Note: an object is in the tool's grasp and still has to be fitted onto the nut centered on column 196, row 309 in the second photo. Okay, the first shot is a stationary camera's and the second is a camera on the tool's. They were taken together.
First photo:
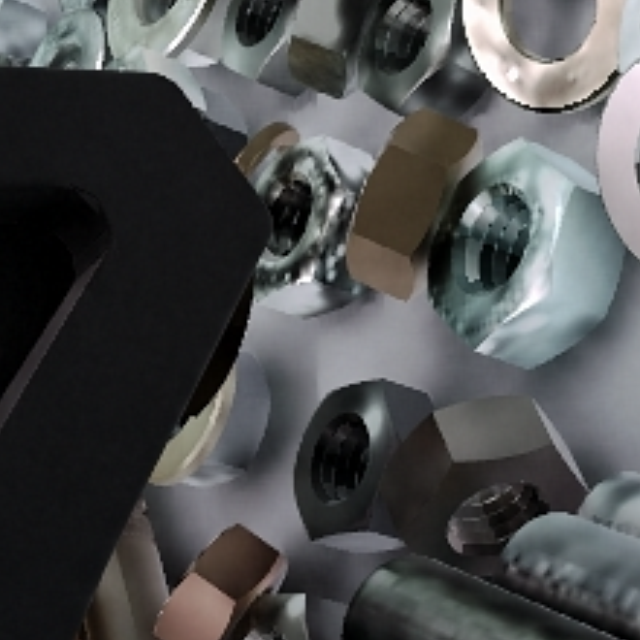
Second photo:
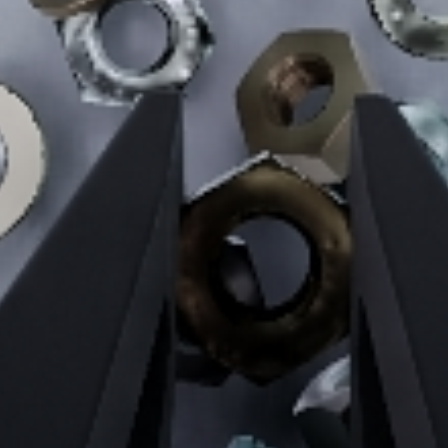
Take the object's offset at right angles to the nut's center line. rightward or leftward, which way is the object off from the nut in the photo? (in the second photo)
rightward
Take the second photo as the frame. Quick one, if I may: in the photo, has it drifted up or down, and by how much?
Up, 6.4 mm
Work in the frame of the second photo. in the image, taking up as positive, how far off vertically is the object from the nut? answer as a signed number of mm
+6.4 mm
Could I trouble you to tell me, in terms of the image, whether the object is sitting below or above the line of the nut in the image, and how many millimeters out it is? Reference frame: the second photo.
Above, 6.4 mm
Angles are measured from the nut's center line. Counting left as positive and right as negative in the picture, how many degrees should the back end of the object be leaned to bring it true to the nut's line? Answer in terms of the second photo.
-7°
